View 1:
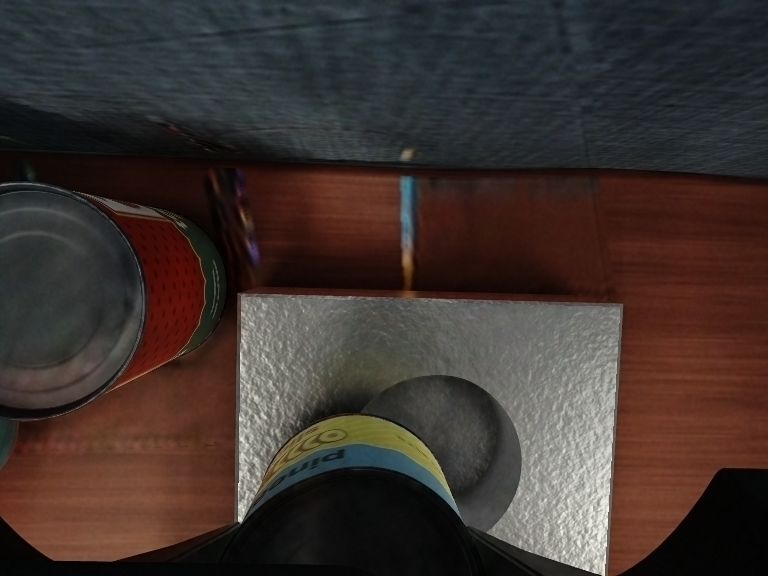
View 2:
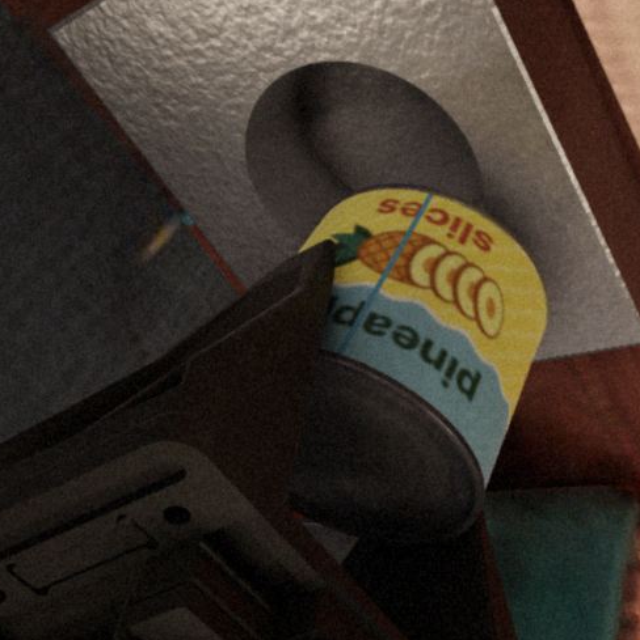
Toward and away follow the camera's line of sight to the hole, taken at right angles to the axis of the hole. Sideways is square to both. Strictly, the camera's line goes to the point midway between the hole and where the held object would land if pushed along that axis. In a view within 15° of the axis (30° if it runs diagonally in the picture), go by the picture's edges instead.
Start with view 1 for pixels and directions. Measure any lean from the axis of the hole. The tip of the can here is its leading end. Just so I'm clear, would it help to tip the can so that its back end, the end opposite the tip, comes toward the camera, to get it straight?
No
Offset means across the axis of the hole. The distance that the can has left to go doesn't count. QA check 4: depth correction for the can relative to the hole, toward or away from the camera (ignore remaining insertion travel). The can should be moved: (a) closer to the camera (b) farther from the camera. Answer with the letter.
a
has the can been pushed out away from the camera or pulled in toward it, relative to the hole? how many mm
pushed out away from the camera, 4.7 mm
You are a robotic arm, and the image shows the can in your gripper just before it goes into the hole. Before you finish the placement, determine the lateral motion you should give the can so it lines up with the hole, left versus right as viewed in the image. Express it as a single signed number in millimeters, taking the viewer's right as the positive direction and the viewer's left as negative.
+29.1 mm
